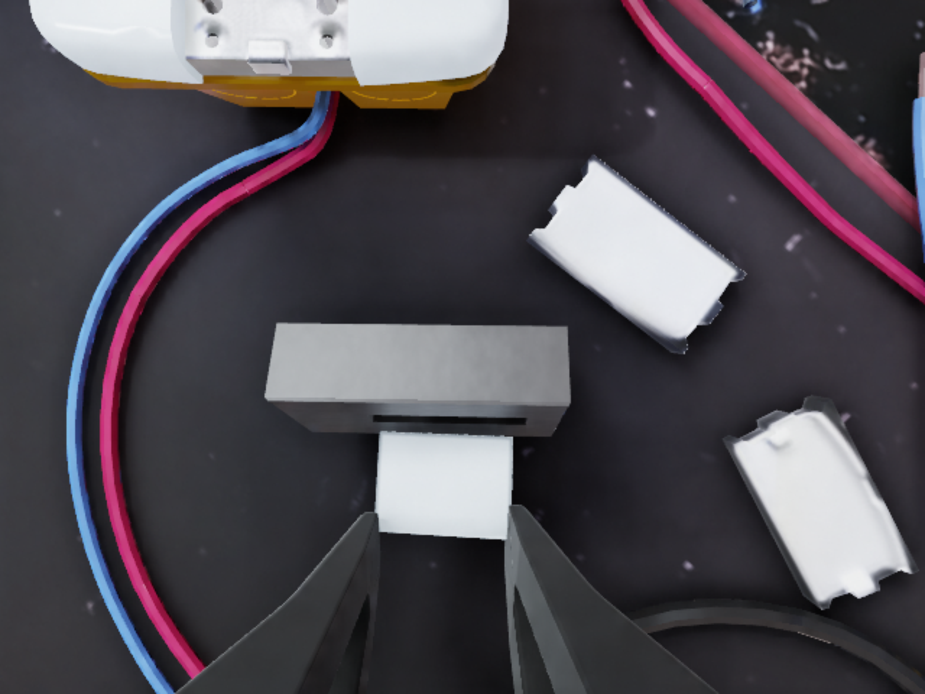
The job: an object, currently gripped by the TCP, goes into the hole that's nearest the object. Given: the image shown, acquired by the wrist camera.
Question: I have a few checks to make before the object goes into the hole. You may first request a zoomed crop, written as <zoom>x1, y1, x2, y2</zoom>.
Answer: <zoom>280, 330, 550, 600</zoom>
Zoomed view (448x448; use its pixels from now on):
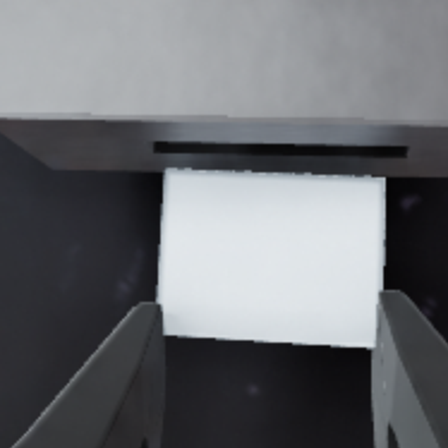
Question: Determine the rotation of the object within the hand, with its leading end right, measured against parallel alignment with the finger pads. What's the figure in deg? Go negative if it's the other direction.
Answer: 1
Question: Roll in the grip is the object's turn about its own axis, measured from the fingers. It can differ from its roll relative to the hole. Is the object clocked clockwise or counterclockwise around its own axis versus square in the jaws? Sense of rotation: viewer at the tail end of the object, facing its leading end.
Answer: Counterclockwise
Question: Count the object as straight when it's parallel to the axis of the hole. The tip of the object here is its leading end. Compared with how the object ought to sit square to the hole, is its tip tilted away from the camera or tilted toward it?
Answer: Toward it
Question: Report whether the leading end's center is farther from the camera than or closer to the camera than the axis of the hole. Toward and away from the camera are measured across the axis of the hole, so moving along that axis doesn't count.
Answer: Farther
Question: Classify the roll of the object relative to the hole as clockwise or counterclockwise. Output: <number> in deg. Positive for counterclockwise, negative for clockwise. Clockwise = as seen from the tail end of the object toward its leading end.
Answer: 4
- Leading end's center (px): [274, 173]
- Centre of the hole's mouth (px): [277, 149]
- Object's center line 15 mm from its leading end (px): [269, 297]
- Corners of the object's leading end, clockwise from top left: [164, 169], [169, 168], [385, 177], [385, 177]
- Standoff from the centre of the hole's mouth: 2 mm
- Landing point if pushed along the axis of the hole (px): [275, 160]
